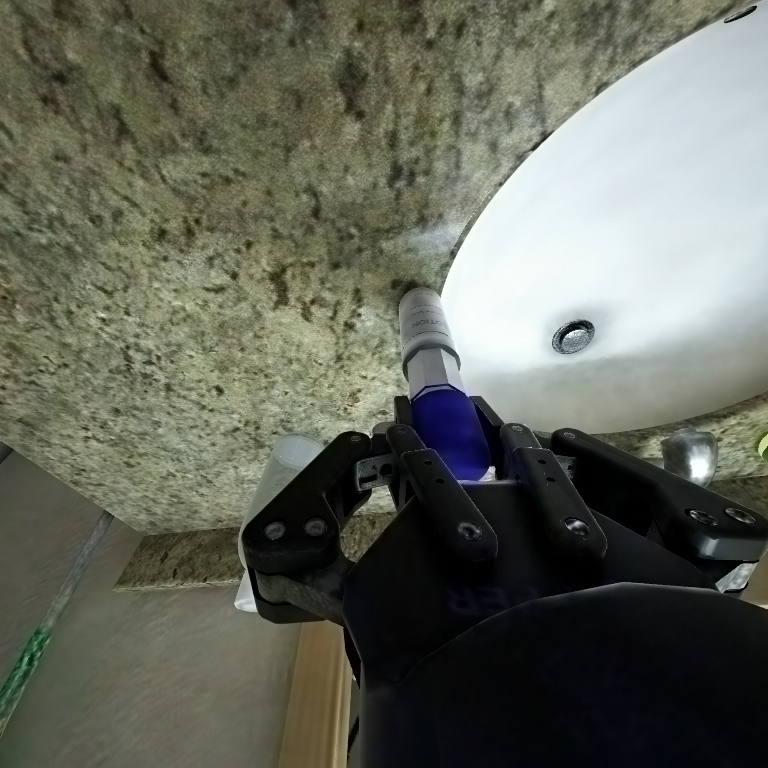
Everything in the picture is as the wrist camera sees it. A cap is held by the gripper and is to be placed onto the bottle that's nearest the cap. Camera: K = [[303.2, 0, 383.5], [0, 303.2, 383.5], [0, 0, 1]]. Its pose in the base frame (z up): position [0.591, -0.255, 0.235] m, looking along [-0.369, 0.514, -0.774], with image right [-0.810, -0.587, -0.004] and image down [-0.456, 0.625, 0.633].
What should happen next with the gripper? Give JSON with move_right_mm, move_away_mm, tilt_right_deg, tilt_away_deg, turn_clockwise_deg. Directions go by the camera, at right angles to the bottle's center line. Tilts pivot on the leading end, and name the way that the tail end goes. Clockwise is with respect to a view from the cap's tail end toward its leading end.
{"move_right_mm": 0.0, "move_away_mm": -4.7, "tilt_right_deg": -1, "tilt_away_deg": 1, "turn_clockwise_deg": 0}

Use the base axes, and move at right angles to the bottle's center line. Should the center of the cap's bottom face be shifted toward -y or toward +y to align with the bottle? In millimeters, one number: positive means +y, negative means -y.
-3.0

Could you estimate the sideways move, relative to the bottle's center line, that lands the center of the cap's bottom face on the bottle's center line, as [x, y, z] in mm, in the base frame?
[3.7, -3.0, 0.0]

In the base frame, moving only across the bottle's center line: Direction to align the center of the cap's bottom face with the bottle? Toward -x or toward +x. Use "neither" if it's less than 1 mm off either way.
+x

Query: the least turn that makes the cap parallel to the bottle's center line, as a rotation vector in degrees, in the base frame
[-1, 0, 0]
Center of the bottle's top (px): [438, 405]
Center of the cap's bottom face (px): [440, 415]
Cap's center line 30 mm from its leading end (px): [450, 462]
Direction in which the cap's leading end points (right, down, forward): [-0.01, -0.62, 0.78]
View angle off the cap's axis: 45°
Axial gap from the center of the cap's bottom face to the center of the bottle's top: 3.0 mm
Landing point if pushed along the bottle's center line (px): [439, 411]
